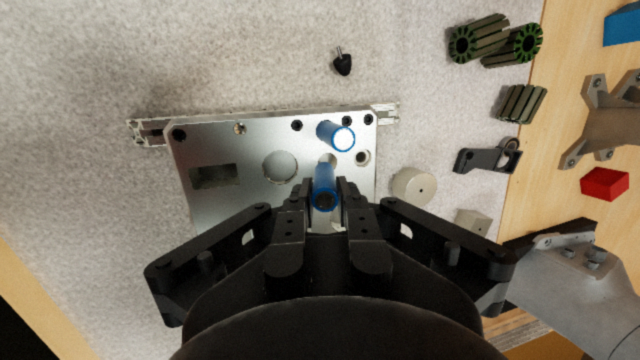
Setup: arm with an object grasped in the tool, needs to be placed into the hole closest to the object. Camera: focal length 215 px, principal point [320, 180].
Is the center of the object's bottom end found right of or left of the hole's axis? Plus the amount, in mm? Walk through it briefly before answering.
Leading end at [324, 170], hole at [327, 162]
Gap along the axis ≈ 3.3 mm
Pushed straight in, it lands at [323, 169]
Its miss has a component of 4.3 px left
Scale that way ≈ 1.02 px/mm
Offset = 4.3 / 1.02 = 4.2 mm
Answer: left, 4.2 mm
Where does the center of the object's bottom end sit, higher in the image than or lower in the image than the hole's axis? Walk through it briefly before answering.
Leading end at [324, 170], hole at [327, 162]
Gap along the axis ≈ 3.3 mm
Pushed straight in, it lands at [323, 169]
Its miss has a component of 6.6 px down in the image
Scale that way ≈ 1.02 px/mm
Offset = 6.6 / 1.02 = 6.5 mm
Answer: lower
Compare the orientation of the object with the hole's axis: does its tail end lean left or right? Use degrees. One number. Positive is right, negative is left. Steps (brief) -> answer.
Leading end at [324, 170]
50 mm back along its center line: [324, 192]
If it were straight, that would be at [341, 190]
The difference has a component of 16.2 px left
At about 1.33 px/mm, that's 16.2 / 1.33 = 12.2 mm
Its tail end leans asin(12.2 / 50) = 14° that way, so its leading end points right
Answer: -14
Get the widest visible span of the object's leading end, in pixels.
19 px
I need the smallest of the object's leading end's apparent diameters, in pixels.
18 px
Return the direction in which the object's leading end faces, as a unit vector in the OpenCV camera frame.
[0.01, -0.35, 0.94]
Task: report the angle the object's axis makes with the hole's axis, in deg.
14°
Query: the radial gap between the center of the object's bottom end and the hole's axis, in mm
7.7 mm
